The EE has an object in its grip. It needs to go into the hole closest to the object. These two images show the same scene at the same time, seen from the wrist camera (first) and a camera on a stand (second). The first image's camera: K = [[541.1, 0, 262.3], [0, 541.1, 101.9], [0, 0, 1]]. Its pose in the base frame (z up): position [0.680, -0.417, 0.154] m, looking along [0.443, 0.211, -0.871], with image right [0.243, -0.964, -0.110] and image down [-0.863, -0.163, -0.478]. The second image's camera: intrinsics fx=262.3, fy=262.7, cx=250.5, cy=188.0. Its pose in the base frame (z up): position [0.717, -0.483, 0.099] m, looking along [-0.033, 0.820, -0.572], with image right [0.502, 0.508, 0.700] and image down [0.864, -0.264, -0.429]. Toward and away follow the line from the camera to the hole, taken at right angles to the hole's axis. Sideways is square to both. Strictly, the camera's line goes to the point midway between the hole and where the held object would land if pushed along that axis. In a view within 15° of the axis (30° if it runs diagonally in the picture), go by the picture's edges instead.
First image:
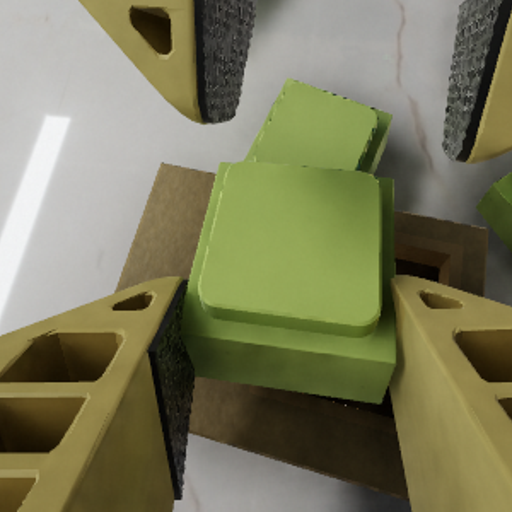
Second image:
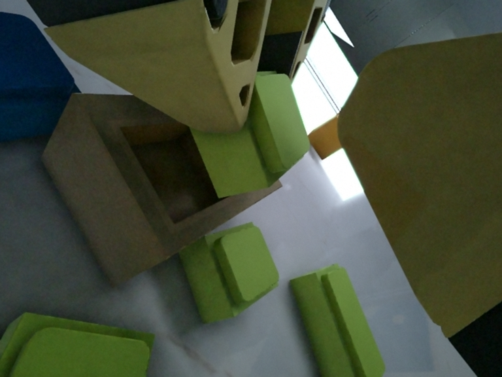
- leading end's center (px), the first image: (295, 298)
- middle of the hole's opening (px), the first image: (360, 316)
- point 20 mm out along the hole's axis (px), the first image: (365, 300)
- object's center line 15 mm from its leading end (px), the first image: (295, 259)
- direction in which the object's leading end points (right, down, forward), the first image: [0.04, 0.70, 0.72]
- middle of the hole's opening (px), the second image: (186, 164)
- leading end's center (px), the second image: (227, 139)
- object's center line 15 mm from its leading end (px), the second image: (262, 126)
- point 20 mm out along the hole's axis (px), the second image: (224, 132)
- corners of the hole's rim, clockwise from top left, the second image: (118, 127), (195, 121), (236, 192), (173, 224)
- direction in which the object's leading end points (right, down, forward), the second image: [-0.81, 0.17, 0.56]
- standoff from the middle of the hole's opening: 11.1 mm
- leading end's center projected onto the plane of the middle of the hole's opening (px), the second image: (208, 155)
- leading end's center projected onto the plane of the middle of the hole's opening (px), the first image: (298, 307)

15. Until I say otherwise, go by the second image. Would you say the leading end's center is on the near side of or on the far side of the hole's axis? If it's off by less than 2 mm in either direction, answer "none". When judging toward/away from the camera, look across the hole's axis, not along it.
far side

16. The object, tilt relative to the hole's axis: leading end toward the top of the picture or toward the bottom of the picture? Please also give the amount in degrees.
up, 15°

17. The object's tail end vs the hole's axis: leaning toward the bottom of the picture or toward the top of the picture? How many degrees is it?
down, 15°

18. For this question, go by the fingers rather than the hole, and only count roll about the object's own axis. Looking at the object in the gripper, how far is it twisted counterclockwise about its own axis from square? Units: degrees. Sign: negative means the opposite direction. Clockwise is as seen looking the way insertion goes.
-8

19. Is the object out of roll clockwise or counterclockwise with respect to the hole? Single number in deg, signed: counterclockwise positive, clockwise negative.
7
